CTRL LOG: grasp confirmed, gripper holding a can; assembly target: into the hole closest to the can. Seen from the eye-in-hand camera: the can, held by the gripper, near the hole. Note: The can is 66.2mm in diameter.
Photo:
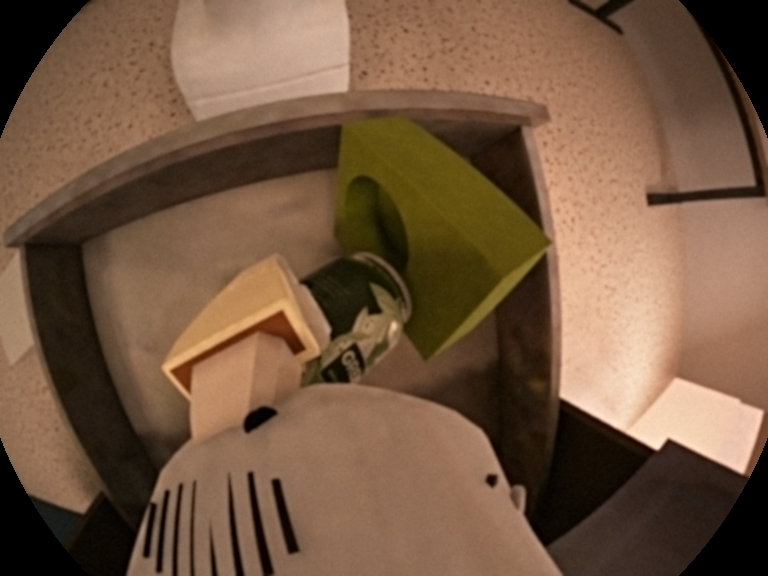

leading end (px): (377, 289)
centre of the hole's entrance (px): (372, 230)
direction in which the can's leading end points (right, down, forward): [0.65, -0.52, 0.55]
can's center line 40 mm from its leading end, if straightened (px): (323, 316)
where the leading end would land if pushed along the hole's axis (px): (388, 284)
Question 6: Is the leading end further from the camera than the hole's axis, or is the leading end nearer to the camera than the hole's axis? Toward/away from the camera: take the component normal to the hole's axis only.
further
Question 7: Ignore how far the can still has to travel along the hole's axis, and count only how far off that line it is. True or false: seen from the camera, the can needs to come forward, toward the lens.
True
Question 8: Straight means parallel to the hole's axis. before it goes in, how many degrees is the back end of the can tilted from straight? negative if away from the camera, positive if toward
+10°
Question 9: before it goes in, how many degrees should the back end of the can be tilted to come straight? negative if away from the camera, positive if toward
-10°
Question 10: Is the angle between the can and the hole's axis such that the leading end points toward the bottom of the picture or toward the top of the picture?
up
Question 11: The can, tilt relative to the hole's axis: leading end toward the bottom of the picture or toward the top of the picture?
up
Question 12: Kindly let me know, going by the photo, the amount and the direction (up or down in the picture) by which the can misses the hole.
Down, 35.8 mm
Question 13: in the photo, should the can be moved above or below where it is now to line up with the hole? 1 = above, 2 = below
1
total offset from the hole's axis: 37.4 mm
